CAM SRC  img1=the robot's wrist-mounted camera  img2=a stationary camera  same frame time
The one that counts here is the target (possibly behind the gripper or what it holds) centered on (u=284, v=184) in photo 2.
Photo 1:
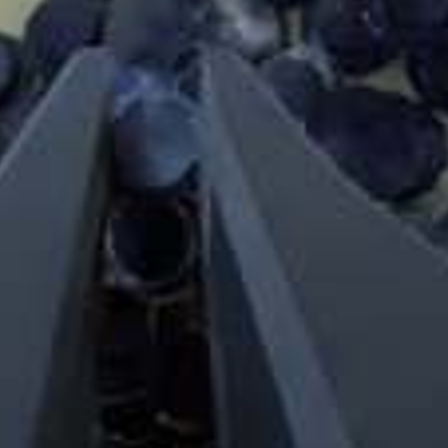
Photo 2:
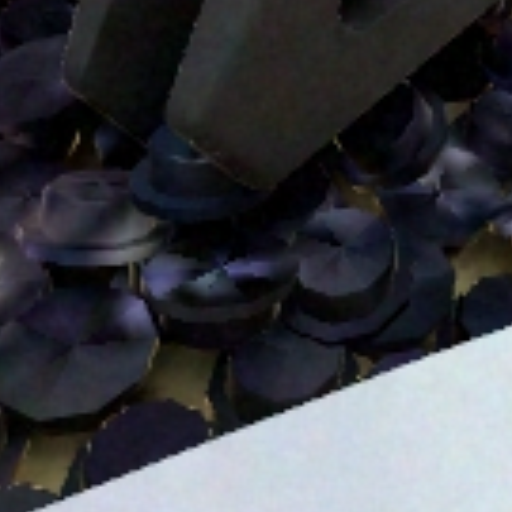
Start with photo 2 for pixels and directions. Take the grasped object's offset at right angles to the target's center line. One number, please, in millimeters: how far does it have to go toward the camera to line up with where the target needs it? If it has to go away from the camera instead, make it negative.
-5.3 mm

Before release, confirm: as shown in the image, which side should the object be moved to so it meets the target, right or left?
Right

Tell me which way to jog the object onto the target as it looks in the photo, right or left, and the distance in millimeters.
Right, 7.3 millimeters

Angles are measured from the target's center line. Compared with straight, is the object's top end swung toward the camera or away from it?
The top end is swung away from the camera.

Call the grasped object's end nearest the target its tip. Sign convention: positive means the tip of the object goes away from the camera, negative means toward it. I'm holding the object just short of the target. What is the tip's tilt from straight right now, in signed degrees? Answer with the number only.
-17

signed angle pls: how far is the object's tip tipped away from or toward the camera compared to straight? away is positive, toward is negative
-17°
